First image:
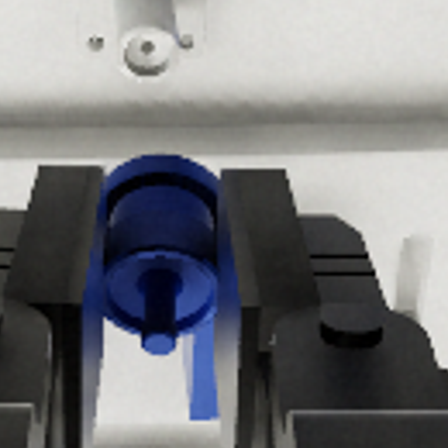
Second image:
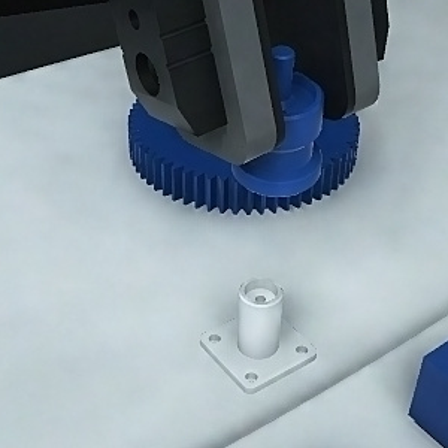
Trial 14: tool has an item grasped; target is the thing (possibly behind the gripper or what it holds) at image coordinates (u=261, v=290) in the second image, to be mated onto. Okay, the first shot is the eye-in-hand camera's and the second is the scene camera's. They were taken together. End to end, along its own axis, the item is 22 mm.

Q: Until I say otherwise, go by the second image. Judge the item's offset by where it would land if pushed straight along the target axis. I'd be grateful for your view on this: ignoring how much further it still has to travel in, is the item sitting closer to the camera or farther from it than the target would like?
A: closer

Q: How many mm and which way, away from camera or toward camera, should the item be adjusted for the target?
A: 2.2 mm away from the camera.

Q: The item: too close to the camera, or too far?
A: Too close

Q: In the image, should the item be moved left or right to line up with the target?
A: Left

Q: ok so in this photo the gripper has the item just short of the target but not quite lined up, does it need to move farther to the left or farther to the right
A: farther to the left

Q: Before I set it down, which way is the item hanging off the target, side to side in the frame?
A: Right

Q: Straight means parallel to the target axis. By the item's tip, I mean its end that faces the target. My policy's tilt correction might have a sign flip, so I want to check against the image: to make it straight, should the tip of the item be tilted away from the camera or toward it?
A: The tip should be tilted toward the camera.
